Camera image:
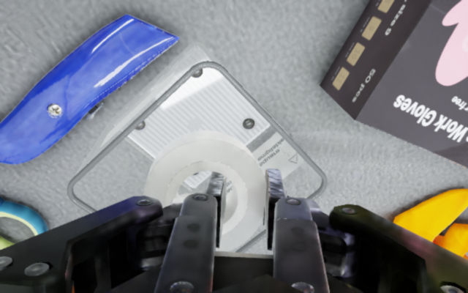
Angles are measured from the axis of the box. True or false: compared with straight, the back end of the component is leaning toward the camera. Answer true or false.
true

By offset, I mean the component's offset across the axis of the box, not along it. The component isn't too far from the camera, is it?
No, it isn't.
